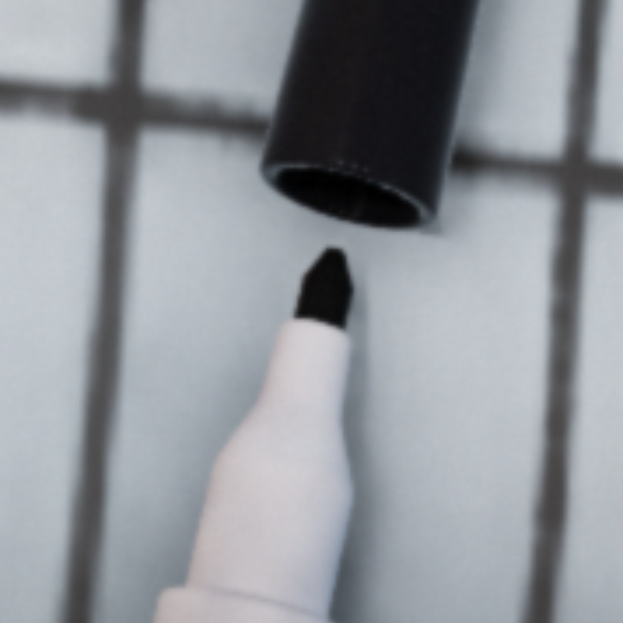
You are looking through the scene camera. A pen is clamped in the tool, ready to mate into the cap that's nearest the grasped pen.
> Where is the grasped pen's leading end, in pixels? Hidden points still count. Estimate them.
(335, 250)
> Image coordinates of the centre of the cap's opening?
(348, 198)
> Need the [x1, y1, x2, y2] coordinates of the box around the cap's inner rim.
[277, 168, 418, 225]
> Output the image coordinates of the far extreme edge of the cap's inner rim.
(343, 217)
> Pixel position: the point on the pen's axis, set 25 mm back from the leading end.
(271, 537)
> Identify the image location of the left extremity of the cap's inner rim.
(275, 177)
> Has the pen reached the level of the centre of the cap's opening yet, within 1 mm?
No
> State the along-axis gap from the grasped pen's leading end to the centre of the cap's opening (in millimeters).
3.8 mm
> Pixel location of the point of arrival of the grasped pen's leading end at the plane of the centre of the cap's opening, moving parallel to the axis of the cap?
(345, 207)
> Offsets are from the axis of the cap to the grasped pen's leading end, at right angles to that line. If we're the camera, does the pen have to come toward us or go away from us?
toward us
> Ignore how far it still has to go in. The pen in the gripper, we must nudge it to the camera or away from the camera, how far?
To the camera, 2.8 mm.
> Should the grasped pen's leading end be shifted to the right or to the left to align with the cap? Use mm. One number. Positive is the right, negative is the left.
0.0
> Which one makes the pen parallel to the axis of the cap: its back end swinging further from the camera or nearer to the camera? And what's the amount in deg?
Further, 4 degrees
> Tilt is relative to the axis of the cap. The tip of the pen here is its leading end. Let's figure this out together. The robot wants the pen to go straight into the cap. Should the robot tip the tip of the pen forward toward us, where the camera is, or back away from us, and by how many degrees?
Forward toward us, 4 degrees.
